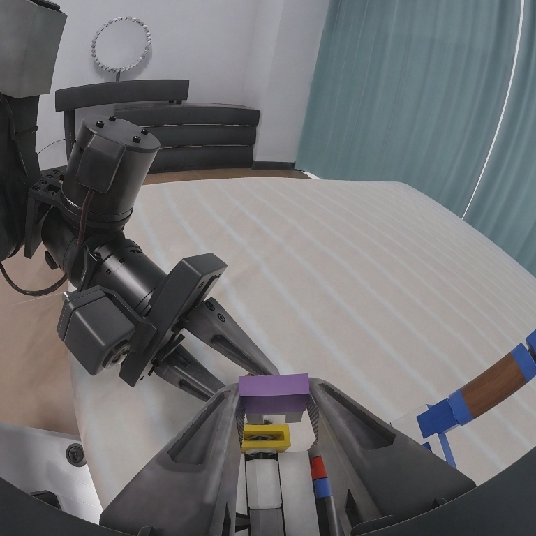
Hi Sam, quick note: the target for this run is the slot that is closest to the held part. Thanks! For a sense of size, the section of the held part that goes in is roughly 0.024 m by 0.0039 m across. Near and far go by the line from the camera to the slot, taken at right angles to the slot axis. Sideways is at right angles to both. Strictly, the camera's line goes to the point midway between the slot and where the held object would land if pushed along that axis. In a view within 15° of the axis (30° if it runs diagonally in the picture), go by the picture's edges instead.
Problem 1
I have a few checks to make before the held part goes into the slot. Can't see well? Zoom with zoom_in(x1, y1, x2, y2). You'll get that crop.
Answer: zoom_in(220, 360, 340, 480)
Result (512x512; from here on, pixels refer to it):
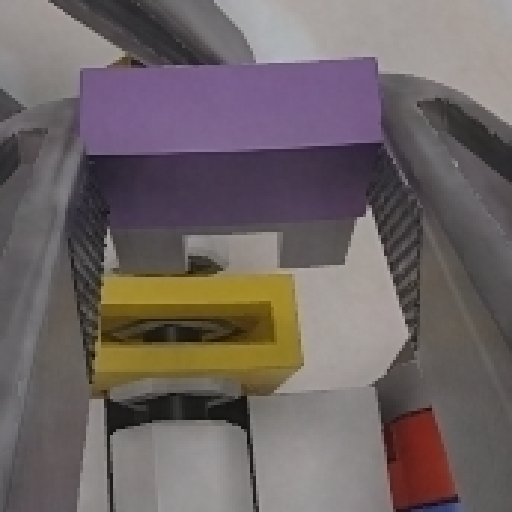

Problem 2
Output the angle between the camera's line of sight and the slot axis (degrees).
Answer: 18°

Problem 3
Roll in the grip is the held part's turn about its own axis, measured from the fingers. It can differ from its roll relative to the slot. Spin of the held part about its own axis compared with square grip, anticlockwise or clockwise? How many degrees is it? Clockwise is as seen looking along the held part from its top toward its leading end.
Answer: clockwise, 2°

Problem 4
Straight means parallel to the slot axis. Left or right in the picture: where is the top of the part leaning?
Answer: Left

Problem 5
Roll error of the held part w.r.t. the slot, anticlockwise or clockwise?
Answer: clockwise

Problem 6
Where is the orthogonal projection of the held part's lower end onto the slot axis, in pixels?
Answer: [243, 238]

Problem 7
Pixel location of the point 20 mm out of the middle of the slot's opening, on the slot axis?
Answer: [213, 285]

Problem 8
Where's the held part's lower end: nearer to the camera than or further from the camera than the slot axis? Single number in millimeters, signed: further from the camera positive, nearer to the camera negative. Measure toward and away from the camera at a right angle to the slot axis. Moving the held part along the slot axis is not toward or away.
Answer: -3.4

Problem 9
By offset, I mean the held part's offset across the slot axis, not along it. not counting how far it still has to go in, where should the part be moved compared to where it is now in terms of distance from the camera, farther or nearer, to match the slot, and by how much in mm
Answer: farther, 3.4 mm

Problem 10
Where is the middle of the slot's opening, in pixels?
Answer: [188, 325]

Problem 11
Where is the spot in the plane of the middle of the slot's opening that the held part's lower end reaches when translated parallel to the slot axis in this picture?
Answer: [179, 345]

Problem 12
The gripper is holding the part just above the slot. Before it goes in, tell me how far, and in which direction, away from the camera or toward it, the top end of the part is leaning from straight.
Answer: 7 degrees, toward the camera

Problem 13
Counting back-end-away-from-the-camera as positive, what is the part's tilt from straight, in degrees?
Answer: -7 degrees

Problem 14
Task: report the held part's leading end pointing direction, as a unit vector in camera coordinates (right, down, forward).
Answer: [0.02, 0.78, 0.63]

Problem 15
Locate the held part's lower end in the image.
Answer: [232, 264]

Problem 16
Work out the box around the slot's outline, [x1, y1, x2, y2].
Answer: [99, 302, 276, 346]
